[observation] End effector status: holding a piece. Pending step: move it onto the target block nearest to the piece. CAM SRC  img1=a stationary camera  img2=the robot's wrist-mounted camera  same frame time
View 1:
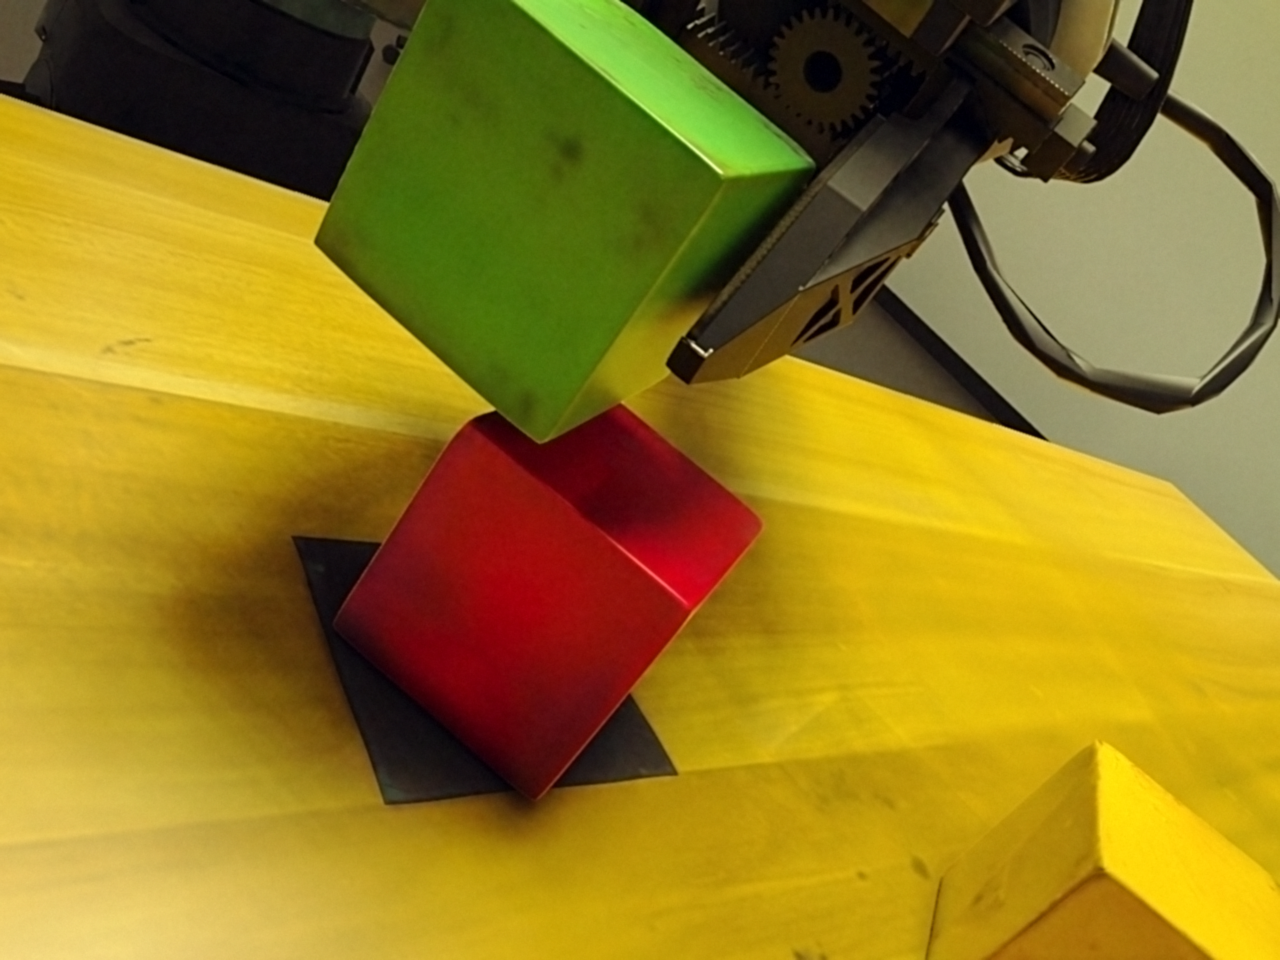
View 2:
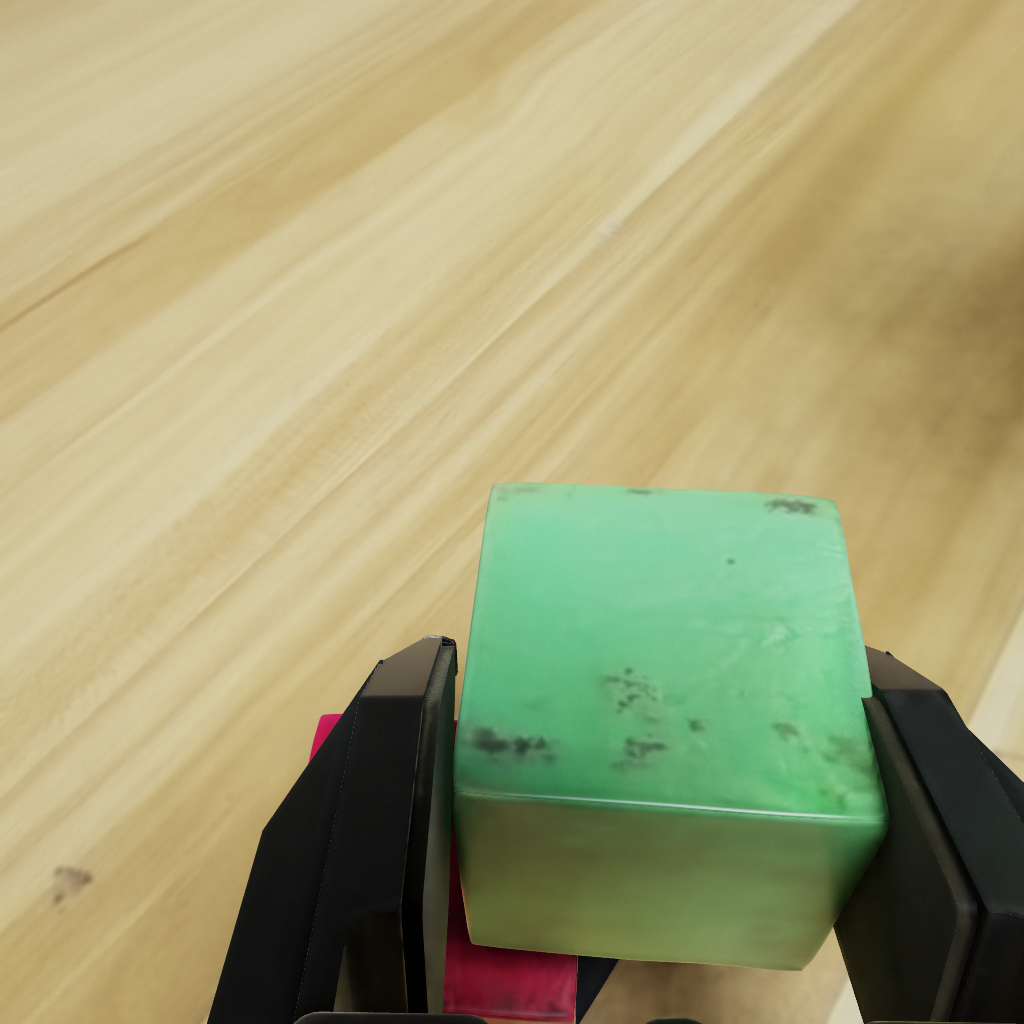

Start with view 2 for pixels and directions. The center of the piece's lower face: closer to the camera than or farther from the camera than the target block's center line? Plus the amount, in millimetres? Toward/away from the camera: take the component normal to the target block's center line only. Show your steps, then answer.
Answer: View 2: leading end at x=636, y=803, target block at x=434, y=850
View 1: leading end at x=504, y=318, target block at x=631, y=472
Let g be the gap along the axis, d the offset away from view 2's camera, and s the offset to the right in view 2
s ≈ 26.4 mm
In view 2 it looks 0.3 mm out along the axis: 0.34 g + 0.9 d - 0.26 s = 0.3
In view 1 it looks 6.7 mm out along the axis: 0.91 g - 0.41 d + 0.06 s = 6.7
Solving: g = 7.9 mm, d = 5.0 mm
Answer: farther, 5.0 mm
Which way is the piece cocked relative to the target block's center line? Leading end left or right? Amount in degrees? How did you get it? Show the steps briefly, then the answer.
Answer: Leading end at x=636, y=803
30 mm back along its center line: x=658, y=674
If it were straight, that would be at x=664, y=692
The difference has a component of 5.5 px left
At about 9.39 px/mm, that's 5.5 / 9.39 = 0.6 mm
Its rear end leans asin(0.6 / 30) = 1° that way, so its leading end points right
Answer: right, 1°
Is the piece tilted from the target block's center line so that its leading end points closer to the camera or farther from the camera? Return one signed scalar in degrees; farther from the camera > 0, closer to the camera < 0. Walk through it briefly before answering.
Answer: Leading end at x=636, y=803
30 mm back along its center line: x=658, y=674
If it were straight, that would be at x=664, y=692
The difference has a component of 17.7 px farther from the camera
At about 8.31 px/mm, that's 17.7 / 8.31 = 2.1 mm
Its rear end leans asin(2.1 / 30) = 4° that way, so its leading end points closer to the camera
Answer: -4
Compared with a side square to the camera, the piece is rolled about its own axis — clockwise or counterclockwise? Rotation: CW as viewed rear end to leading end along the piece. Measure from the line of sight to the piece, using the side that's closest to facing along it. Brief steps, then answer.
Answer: Across its leading end, its midline runs from x=486, y=792 to x=790, y=814
Square to the camera, that would run from x=490, y=772 to x=790, y=836
So it's rolled about 9° counterclockwise
Answer: counterclockwise
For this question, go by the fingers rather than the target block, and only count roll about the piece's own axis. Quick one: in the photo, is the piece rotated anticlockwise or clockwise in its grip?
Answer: It's rotated clockwise in its grip.
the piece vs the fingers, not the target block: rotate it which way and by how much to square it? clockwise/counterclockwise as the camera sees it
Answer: counterclockwise, 3°
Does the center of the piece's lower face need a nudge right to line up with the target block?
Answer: no
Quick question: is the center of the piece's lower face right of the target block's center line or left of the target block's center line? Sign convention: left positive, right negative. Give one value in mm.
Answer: -26.4
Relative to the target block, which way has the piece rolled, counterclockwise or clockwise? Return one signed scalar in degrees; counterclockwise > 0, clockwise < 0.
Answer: -1
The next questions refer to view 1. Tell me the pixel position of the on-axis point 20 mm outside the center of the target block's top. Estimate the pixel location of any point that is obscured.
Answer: x=711, y=364
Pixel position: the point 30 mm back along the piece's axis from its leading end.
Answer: x=616, y=133
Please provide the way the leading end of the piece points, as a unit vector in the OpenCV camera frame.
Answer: [-0.53, 0.70, 0.48]
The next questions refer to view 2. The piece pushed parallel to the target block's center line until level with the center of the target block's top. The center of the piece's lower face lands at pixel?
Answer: x=631, y=826
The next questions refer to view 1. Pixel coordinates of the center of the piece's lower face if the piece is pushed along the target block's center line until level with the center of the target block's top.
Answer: x=476, y=363
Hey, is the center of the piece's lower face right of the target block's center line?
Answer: no
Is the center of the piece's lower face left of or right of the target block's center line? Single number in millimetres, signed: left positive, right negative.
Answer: 26.8
